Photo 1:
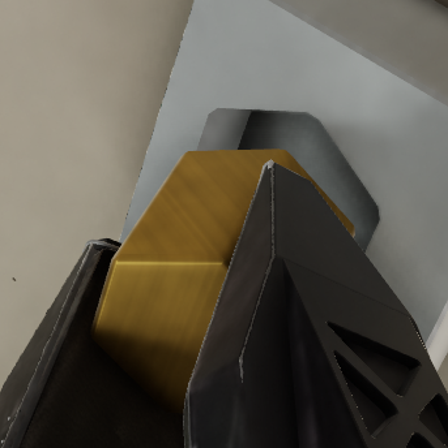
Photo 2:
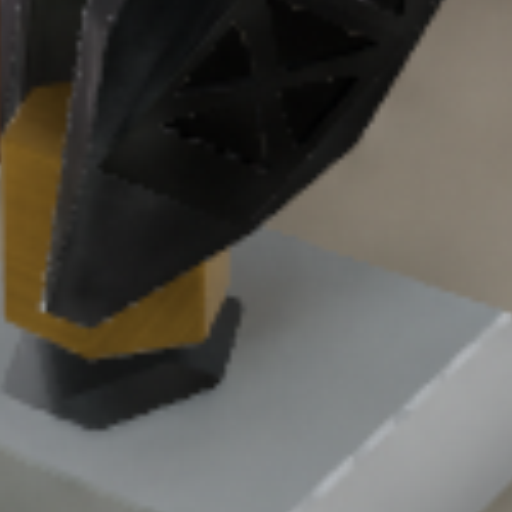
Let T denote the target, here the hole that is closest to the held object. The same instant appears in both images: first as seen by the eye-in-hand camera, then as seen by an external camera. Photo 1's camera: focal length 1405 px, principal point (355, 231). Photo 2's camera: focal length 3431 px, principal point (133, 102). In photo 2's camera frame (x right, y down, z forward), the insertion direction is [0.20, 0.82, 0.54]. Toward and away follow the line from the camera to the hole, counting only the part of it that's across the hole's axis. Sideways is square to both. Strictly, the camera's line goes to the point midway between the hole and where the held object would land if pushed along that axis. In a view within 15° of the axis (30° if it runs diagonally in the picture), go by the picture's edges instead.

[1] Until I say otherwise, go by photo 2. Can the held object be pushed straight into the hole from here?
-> No. Swing the held object's rear end 12 degrees left and 6 degrees to the near side, pivoting on its leading end. Then push it straight in.

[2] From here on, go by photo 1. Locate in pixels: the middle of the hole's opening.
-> (277, 204)

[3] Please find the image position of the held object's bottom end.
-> (257, 225)

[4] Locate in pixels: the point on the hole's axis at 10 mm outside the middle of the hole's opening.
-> (231, 243)

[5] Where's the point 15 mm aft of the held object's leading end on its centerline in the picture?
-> (209, 310)

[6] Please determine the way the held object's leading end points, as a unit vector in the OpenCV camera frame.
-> [0.26, -0.57, 0.78]

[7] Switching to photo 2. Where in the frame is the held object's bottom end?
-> (116, 307)

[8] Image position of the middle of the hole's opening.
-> (123, 347)

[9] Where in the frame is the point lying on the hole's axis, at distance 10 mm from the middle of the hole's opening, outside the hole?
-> (102, 265)

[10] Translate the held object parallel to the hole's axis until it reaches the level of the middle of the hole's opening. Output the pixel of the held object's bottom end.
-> (126, 346)

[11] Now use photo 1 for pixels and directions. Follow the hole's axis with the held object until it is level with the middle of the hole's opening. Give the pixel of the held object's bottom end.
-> (279, 206)
